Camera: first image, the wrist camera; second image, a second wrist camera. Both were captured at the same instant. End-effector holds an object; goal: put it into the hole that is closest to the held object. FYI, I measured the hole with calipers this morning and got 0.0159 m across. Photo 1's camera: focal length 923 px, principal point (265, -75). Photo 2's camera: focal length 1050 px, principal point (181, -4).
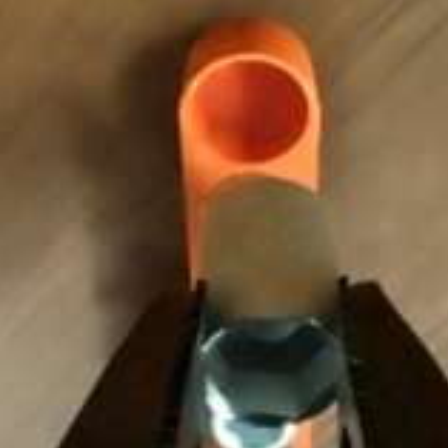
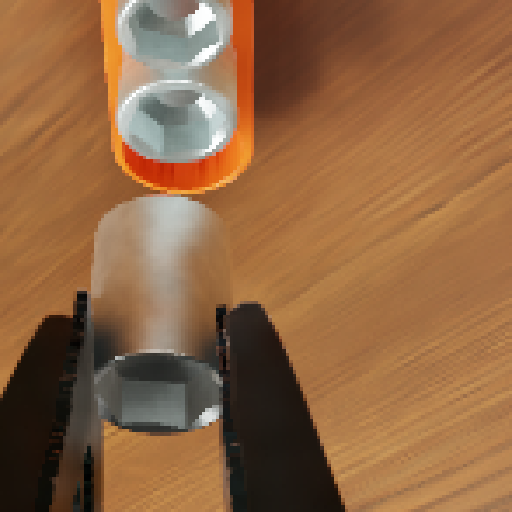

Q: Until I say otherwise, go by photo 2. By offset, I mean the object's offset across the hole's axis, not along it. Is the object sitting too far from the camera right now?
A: No

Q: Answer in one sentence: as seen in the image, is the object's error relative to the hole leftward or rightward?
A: Its error is leftward.

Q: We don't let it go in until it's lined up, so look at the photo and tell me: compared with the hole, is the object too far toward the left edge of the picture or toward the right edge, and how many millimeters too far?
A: Toward the left edge, 2 mm

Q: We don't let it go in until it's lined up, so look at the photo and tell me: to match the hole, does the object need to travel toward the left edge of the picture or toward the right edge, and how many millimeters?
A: Toward the right edge, 2 mm
